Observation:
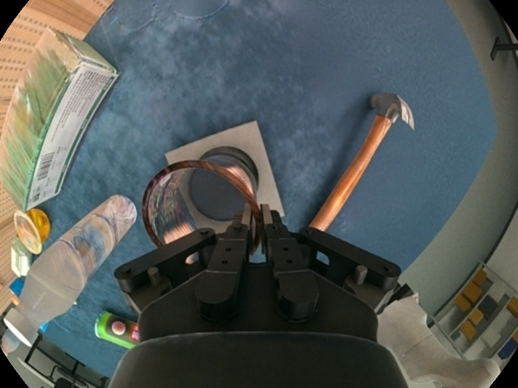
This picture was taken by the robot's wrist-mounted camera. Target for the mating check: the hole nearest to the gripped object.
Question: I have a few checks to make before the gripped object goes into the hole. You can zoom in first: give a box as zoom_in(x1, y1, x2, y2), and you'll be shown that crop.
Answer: zoom_in(140, 130, 280, 270)
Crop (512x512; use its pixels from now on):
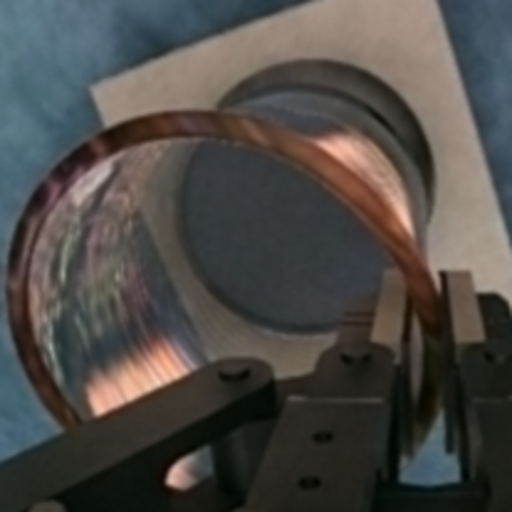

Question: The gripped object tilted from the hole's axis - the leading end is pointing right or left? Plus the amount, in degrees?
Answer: 8° right

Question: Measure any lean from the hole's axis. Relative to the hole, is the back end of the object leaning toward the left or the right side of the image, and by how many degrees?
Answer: Toward the left side, 8 degrees

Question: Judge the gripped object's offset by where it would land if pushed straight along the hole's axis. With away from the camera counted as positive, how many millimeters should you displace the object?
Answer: -5 mm

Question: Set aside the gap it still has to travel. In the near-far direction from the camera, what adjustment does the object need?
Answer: Move it nearer the camera.

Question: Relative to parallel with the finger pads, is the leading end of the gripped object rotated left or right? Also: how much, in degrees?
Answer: 2° right

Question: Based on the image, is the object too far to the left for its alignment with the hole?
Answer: Yes

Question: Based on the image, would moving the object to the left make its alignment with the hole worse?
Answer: Yes
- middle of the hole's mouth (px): (312,185)
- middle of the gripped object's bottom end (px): (298,213)
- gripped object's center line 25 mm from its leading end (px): (281,236)
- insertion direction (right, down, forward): [-0.11, -0.33, 0.94]
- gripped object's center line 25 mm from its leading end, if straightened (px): (293,240)
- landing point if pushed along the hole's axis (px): (301,199)
